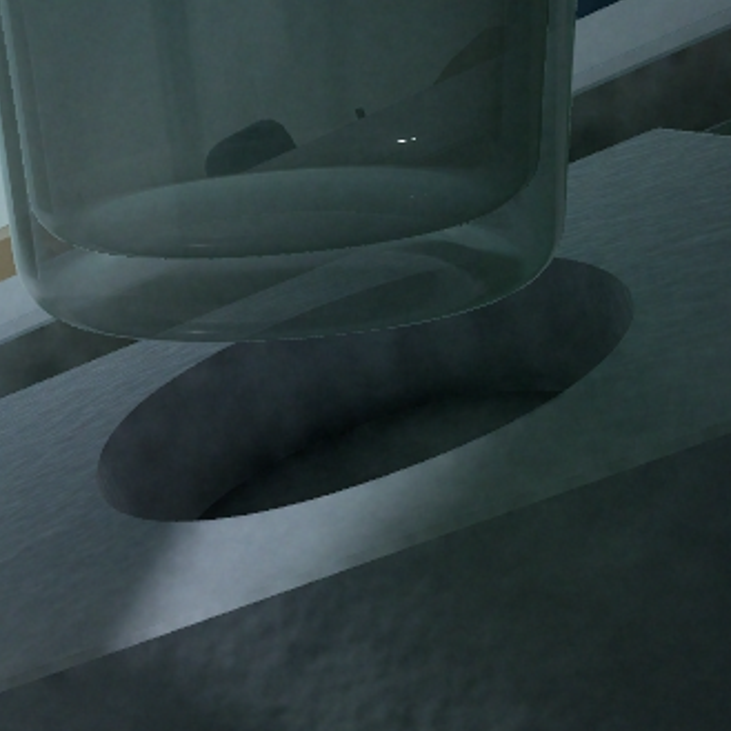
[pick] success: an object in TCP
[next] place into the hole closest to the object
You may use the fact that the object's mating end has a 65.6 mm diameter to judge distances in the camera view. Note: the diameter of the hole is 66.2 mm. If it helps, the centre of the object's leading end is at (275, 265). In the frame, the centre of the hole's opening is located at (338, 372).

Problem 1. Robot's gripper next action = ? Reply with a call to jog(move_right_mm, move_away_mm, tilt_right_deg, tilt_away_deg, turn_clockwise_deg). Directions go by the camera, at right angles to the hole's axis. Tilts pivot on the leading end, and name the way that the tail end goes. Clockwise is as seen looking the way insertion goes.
jog(2.3, -6.0, -18, 3, 0)
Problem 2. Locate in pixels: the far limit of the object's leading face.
(260, 214)
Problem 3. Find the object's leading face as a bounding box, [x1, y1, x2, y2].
[29, 210, 550, 349]
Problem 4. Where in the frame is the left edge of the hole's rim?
(91, 465)
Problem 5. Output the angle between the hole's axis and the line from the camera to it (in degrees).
71 degrees
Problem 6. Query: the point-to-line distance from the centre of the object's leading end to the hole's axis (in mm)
6.4 mm
